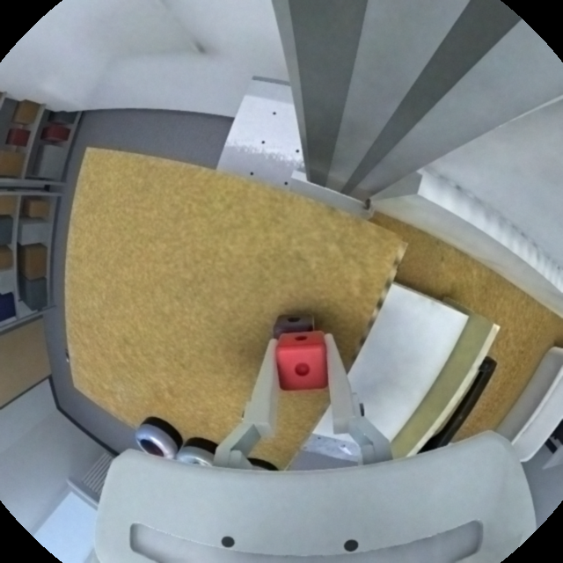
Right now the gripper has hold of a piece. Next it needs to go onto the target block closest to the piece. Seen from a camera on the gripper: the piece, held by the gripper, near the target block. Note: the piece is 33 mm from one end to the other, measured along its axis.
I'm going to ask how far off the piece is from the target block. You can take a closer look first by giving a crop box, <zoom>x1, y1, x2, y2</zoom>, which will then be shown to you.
<zoom>240, 280, 360, 400</zoom>
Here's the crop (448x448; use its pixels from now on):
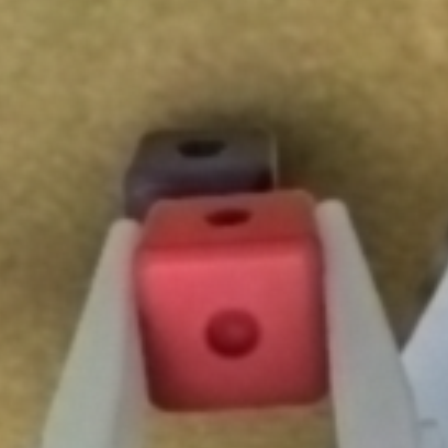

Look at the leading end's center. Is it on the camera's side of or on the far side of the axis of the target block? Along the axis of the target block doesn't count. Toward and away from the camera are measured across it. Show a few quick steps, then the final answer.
Leading end at [237, 267], target block at [200, 244]
Gap along the axis ≈ 15.8 mm
Pushed straight on, it lands at [240, 234]
Its miss has a component of 14.9 px towards the camera
Scale that way ≈ 3.94 px/mm
Offset = 14.9 / 3.94 = 3.8 mm
Final answer: camera's side

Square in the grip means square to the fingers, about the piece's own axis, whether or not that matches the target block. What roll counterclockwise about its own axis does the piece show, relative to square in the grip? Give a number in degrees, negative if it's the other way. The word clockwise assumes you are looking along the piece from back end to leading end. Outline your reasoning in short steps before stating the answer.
Across its leading end, its midline runs from [159, 272] to [316, 261]
Square in the fingers, that would run from [160, 274] to [316, 259]
So it's rolled about 1° clockwise
Final answer: -1

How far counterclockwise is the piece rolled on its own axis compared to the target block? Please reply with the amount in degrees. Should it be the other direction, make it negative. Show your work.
Across its leading end, its midline runs from [159, 272] to [316, 261]
Matched to the target block, that would run from [159, 269] to [316, 263]
So it's rolled about 2° counterclockwise
Final answer: 2

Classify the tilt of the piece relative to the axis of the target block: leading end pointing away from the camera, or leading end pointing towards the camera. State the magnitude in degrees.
away, 7 degrees

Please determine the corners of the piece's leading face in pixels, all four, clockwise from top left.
[151, 199], [311, 186], [320, 330], [167, 341]

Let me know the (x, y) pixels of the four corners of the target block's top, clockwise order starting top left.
[121, 180], [270, 174], [276, 304], [134, 307]

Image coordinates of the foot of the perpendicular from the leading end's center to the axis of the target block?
[194, 277]
